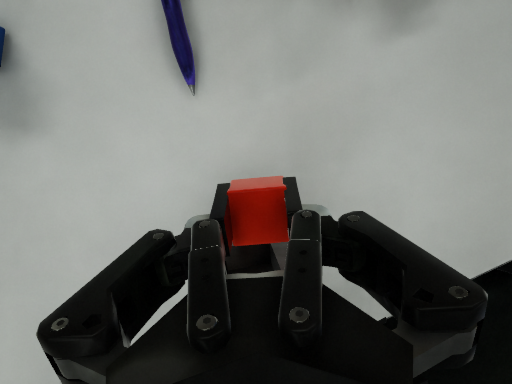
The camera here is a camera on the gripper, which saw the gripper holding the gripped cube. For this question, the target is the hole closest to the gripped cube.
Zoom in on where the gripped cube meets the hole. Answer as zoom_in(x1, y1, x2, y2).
zoom_in(150, 140, 380, 370)
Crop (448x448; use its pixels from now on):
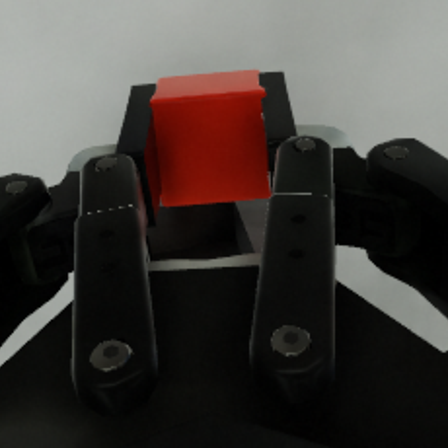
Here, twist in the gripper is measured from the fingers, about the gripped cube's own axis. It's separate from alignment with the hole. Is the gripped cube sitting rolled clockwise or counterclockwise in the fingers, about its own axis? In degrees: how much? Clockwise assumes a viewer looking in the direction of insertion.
1 degree counterclockwise
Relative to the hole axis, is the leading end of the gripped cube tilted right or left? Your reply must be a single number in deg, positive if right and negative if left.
-1
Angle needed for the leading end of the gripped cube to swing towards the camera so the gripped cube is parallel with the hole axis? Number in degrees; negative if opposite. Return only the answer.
-10
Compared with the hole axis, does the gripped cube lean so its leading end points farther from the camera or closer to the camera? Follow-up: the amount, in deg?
10 degrees closer
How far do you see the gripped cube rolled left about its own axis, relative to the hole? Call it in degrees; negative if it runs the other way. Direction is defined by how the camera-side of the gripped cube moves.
10
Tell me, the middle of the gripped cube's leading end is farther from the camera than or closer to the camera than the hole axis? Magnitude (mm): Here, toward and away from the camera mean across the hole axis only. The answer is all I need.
7.5 mm closer
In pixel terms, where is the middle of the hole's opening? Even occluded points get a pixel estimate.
(184, 232)
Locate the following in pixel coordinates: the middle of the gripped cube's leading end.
(218, 185)
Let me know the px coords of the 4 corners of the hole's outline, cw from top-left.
(121, 212), (231, 193), (256, 255), (128, 279)
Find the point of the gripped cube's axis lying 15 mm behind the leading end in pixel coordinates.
(213, 133)
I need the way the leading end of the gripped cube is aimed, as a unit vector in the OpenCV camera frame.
[0.10, 0.97, 0.22]
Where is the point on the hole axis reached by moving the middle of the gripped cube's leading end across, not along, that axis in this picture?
(177, 177)
